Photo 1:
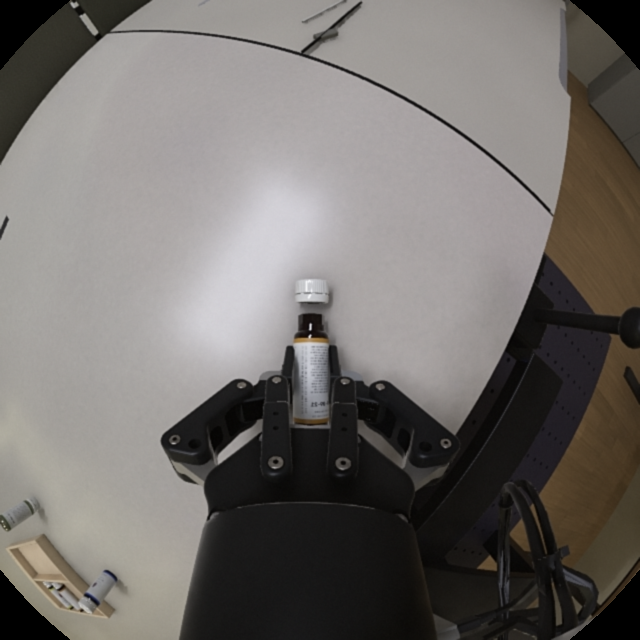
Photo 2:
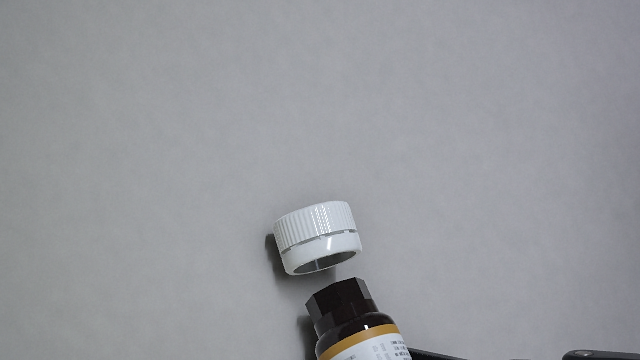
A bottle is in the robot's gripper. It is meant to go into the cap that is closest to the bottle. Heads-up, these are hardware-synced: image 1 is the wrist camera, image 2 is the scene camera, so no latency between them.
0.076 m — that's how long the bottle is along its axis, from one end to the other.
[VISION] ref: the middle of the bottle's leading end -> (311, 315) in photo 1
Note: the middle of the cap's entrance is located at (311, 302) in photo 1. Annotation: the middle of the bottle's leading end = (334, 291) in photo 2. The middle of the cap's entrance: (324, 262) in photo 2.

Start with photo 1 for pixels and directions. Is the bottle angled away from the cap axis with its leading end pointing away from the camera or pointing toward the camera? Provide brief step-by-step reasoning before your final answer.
If it were straight, the bottle would be seen about 88° from end-on
It's seen about 79° from end-on
Its rear end leans 88 - 79 = 9° toward the camera, so its leading end points away from the camera
=> away

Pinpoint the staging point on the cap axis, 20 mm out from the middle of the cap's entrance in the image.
(311, 331)

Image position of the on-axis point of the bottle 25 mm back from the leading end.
(311, 352)

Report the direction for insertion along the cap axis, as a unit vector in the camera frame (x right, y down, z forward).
[0.01, -1.00, 0.01]

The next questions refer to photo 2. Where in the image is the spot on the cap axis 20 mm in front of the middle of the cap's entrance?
(345, 329)

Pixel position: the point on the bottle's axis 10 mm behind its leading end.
(348, 323)

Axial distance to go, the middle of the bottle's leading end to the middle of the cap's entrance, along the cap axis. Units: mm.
8.9 mm

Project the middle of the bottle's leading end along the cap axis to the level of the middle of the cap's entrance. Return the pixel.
(325, 262)

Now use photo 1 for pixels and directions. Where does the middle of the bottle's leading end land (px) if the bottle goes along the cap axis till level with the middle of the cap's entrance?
(311, 302)

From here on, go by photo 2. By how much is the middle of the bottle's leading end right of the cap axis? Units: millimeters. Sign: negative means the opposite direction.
0.1
